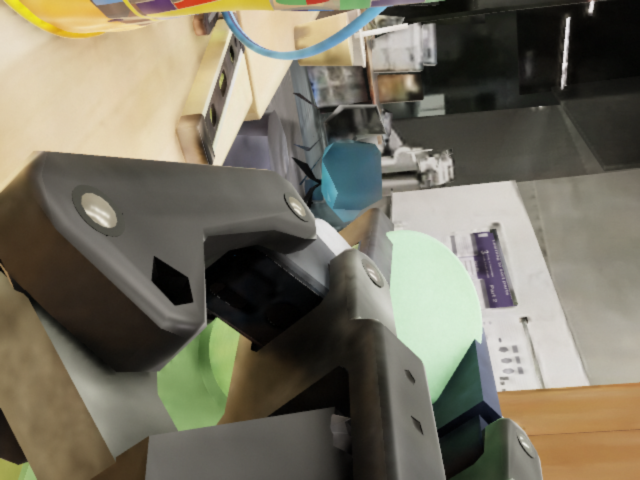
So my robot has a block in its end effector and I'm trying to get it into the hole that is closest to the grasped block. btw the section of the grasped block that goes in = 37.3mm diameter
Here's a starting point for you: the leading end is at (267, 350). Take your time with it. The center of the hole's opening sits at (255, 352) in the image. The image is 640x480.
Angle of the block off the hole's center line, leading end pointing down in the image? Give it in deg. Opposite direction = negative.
3

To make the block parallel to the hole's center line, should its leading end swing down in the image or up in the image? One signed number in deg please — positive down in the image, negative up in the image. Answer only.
-3

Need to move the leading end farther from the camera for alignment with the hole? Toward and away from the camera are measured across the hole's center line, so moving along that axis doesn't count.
yes

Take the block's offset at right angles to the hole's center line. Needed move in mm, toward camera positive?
-2 mm

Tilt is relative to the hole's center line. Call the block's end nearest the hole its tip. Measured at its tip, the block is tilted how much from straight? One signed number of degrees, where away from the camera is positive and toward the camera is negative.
+11°

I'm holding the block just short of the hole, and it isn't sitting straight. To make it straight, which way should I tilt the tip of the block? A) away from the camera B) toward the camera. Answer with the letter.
B

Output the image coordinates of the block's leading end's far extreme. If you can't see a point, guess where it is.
(321, 344)

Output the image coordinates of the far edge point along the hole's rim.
(305, 348)

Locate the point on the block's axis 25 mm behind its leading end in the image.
(308, 341)

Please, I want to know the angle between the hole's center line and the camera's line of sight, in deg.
36

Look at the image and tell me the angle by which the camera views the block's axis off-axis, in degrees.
27

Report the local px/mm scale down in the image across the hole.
3.4

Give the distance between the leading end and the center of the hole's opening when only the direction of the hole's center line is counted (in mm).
8

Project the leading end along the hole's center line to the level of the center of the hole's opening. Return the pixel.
(250, 352)
